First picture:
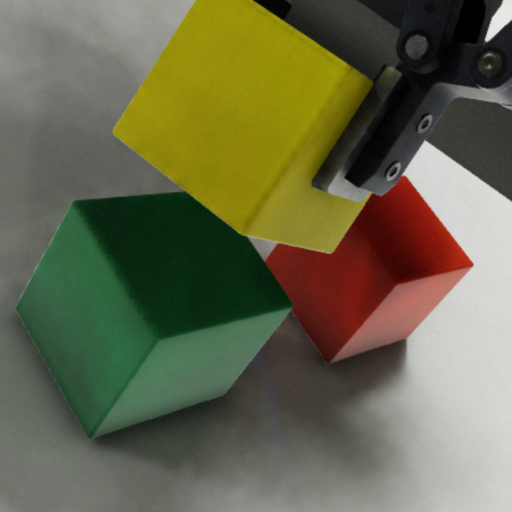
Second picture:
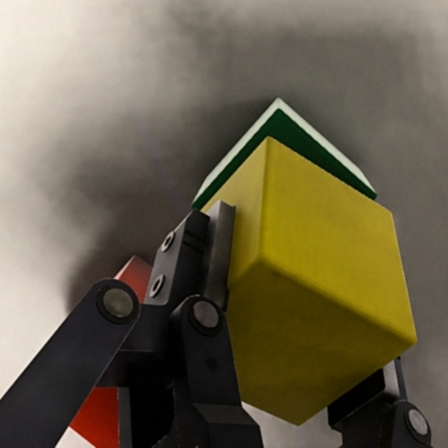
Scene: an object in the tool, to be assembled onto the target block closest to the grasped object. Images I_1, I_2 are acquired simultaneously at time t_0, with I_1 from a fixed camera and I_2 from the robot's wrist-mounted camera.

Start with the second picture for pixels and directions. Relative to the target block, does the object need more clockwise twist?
Yes.
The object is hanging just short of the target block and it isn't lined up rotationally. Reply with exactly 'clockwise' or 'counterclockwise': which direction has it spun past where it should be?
counterclockwise
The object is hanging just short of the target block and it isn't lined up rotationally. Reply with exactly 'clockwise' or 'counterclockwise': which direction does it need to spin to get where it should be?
clockwise
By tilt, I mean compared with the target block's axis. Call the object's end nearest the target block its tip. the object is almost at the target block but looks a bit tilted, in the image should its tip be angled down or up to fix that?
its tip should be angled down.
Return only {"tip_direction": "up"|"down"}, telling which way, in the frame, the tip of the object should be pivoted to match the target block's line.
{"tip_direction": "down"}
